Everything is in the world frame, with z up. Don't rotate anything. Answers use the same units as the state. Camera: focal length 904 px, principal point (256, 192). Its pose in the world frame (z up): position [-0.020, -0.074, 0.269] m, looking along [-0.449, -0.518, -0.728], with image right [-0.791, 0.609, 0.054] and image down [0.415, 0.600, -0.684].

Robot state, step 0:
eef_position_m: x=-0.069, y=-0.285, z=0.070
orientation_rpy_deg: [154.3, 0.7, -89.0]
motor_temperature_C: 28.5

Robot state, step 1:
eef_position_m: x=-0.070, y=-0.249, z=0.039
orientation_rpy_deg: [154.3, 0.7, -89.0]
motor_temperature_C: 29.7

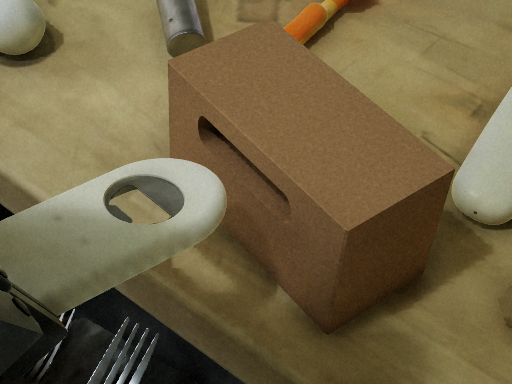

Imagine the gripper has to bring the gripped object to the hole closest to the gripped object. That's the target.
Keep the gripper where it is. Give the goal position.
x=-0.070, y=-0.249, z=0.039

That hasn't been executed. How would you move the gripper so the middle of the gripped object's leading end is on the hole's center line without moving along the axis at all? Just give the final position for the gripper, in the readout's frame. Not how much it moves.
x=-0.070, y=-0.248, z=0.037

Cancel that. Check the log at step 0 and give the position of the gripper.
x=-0.069, y=-0.285, z=0.070
